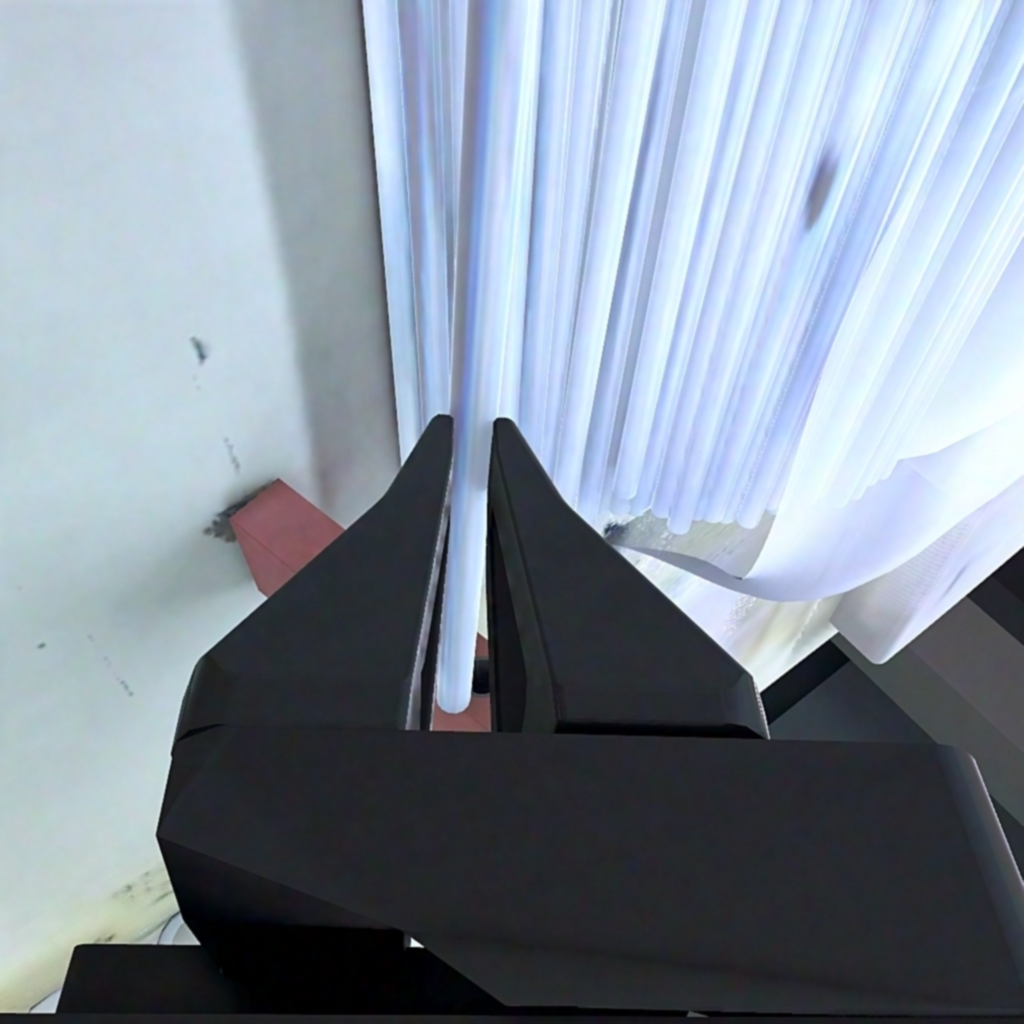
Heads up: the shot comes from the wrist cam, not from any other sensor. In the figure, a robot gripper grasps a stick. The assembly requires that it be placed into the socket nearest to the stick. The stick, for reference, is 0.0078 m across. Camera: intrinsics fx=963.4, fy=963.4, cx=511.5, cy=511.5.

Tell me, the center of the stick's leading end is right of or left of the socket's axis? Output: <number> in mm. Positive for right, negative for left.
-7

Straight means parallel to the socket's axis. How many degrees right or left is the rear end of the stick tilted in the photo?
4.6° right.

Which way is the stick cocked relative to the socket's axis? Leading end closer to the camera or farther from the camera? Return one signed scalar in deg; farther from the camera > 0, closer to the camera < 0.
-4.8

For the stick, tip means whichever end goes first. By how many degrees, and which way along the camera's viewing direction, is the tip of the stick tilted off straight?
4.8° toward the camera

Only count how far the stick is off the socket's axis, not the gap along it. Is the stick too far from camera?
No

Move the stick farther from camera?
Yes
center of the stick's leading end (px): (453, 699)
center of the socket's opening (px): (482, 676)
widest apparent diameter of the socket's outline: 38 px
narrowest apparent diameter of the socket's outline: 34 px
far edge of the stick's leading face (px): (452, 684)
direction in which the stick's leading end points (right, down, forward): [-0.08, 0.64, 0.77]
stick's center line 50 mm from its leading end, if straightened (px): (442, 591)
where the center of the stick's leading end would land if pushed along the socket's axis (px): (453, 705)
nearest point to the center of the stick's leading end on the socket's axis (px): (482, 670)
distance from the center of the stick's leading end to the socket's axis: 10 mm
